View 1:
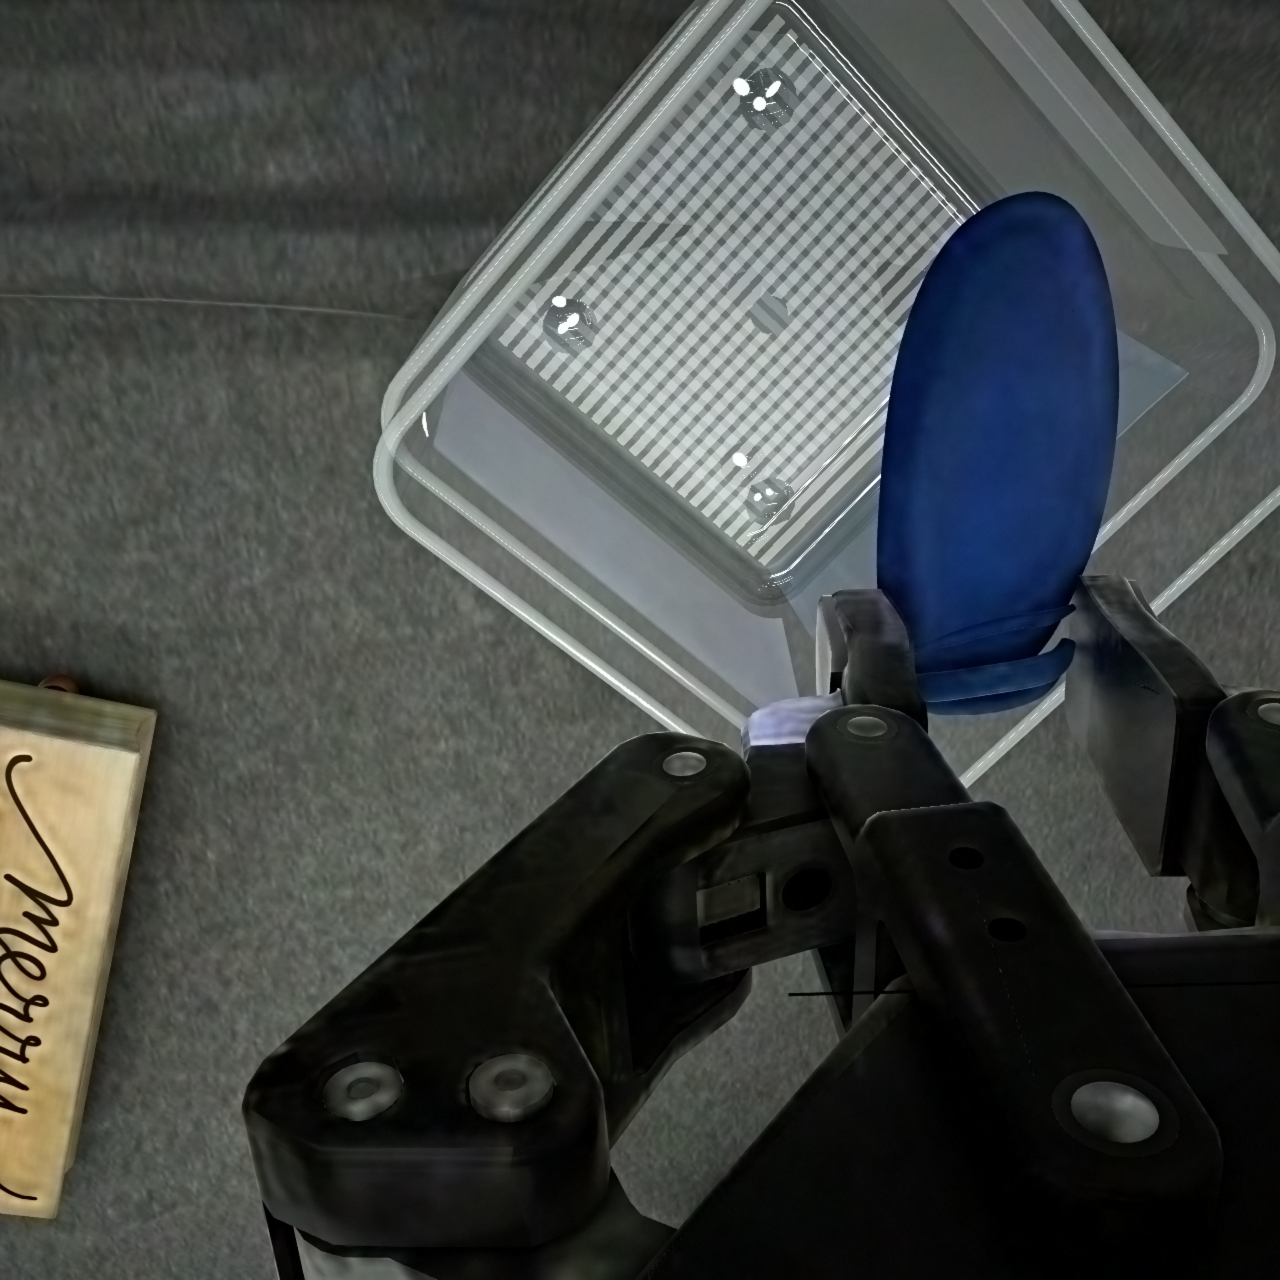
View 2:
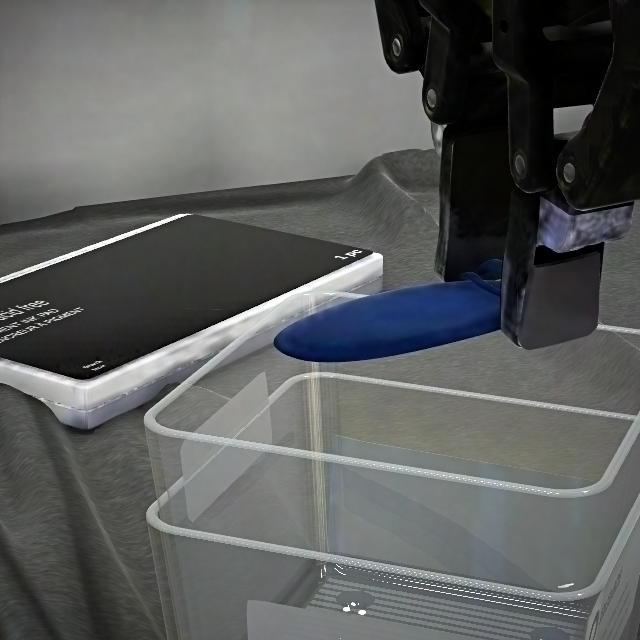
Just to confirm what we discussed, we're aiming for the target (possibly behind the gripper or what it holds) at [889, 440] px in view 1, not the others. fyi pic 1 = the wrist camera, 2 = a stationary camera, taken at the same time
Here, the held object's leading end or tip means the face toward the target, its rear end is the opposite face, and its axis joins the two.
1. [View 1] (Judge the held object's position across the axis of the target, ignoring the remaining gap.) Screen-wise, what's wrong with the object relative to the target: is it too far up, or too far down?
It's too far down on the screen.
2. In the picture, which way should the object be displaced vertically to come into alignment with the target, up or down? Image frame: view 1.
Up
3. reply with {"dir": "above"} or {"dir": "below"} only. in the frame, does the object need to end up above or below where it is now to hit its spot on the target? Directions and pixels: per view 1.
{"dir": "above"}
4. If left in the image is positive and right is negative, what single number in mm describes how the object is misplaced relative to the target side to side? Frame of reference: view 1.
-11 mm
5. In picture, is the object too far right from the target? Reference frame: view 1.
Yes
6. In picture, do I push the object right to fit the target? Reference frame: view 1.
No
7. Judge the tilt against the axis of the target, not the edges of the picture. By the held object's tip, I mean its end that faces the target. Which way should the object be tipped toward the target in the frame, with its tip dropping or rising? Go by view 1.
rising
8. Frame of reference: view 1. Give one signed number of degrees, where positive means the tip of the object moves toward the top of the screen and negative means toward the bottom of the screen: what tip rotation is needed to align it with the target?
7
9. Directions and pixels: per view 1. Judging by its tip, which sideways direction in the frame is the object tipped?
Right
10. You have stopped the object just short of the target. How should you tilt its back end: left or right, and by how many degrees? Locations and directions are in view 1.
Right, 8°
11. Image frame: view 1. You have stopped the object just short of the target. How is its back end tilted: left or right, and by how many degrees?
Left, 8°
